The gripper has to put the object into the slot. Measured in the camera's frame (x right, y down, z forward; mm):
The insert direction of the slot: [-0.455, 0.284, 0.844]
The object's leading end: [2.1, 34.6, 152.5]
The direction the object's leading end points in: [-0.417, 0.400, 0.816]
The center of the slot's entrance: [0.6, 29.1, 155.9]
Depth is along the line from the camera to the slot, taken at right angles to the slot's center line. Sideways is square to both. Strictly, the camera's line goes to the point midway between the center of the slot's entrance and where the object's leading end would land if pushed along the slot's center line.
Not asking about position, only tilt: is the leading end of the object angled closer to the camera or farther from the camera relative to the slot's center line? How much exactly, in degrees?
0 degrees
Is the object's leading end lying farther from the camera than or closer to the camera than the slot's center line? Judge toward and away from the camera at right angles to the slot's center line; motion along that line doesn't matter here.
closer
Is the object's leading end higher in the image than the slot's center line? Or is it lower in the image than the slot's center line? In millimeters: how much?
6 mm lower
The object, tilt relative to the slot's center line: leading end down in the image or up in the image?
down
